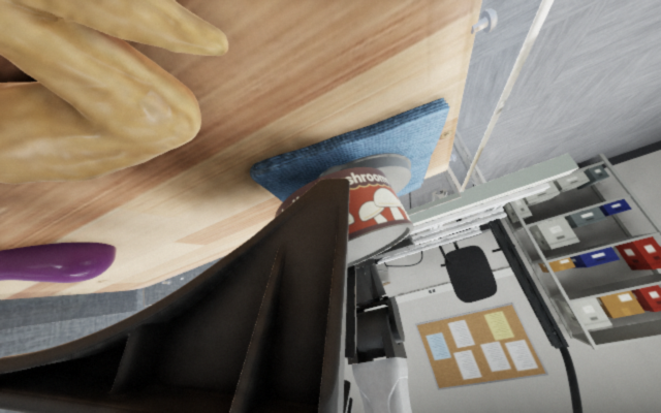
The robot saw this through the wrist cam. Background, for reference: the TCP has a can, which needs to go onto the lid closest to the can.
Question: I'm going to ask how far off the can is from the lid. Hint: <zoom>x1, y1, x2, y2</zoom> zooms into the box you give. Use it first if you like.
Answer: <zoom>180, 0, 510, 330</zoom>
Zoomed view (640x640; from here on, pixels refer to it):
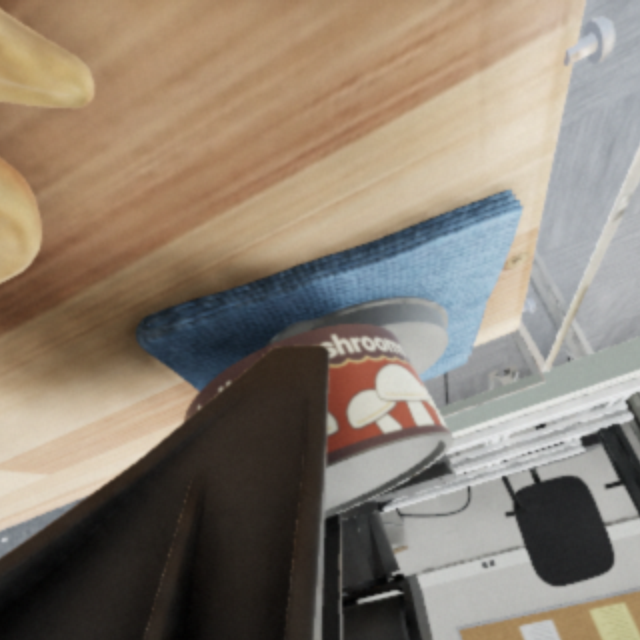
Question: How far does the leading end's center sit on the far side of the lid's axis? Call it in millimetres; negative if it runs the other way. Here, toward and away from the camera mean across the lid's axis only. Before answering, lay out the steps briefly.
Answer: Leading end at (295, 396), lid at (360, 374)
Gap along the axis ≈ 10.2 mm
Pushed straight on, it lands at (287, 365)
Its miss has a component of 31.1 px to the near side
Scale that way ≈ 1.19 px/mm
Offset = 31.1 / 1.19 = 26.1 mm
=> -26.1
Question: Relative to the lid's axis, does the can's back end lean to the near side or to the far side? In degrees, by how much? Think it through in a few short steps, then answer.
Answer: If it were straight, the can would be seen about 70° from end-on
It's seen about 67° from end-on
Its back end leans 70 - 67 = 3° to the near side, so its leading end points to the far side
=> Near side, 3°
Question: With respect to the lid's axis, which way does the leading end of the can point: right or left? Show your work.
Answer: Leading end at (295, 396)
30 mm back along its center line: (337, 493)
If it were straight, that would be at (325, 498)
The difference has a component of 13.5 px right
At about 3.78 px/mm, that's 13.5 / 3.78 = 3.6 mm
Its back end leans asin(3.6 / 30) = 7° that way, so its leading end points left
=> Left
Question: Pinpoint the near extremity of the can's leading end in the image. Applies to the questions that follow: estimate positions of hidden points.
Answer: (267, 345)
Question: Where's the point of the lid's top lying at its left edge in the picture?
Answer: (274, 402)
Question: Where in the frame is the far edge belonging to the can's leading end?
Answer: (313, 428)
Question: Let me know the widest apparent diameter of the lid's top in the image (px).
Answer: 187 px
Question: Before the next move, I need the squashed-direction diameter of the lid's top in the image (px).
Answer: 66 px
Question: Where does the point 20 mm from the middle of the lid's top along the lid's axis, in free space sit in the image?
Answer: (378, 428)
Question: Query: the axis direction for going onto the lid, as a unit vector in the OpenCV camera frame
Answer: [-0.25, -0.90, 0.34]
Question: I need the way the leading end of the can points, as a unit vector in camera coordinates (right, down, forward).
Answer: [-0.36, -0.85, 0.39]
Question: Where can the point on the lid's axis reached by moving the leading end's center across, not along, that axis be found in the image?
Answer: (369, 401)
